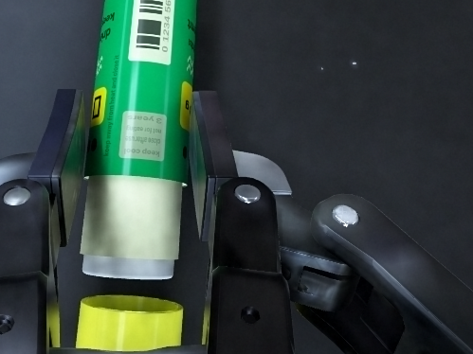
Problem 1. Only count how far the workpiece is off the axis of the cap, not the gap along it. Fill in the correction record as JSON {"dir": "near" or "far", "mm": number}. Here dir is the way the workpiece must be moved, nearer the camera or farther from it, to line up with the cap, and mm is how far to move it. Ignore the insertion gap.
{"dir": "far", "mm": 17}
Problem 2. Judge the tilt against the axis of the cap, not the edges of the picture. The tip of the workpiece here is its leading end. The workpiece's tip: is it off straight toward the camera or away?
Toward, by 2°.
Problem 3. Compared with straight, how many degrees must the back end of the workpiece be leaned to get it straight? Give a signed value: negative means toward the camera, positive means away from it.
-2°
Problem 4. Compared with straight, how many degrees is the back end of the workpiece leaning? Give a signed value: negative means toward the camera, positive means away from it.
+2°
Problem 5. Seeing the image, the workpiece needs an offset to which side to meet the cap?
The right
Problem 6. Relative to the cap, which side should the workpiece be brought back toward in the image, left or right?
Right
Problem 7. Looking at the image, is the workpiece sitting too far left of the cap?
Yes
